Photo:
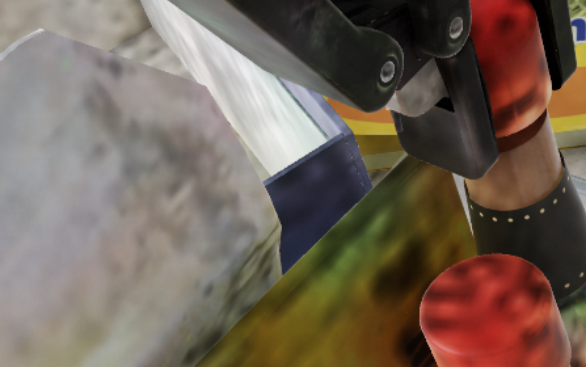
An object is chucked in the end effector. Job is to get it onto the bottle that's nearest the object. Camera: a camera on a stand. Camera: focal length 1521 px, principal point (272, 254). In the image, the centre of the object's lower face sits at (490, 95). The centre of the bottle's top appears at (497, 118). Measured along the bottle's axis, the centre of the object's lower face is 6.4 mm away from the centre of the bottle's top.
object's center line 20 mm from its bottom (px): (475, 25)
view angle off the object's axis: 47 deg
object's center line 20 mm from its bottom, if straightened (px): (469, 24)
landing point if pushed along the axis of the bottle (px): (496, 117)
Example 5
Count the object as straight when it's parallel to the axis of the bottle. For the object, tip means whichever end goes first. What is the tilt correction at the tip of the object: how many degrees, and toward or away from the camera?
2° toward the camera
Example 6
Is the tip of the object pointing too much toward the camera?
No
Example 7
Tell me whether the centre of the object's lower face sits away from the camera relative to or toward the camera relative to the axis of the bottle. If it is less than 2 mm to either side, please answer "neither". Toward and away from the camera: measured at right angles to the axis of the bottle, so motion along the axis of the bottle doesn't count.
neither
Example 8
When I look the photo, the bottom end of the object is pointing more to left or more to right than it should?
left
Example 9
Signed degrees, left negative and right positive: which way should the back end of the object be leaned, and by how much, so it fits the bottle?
-3°
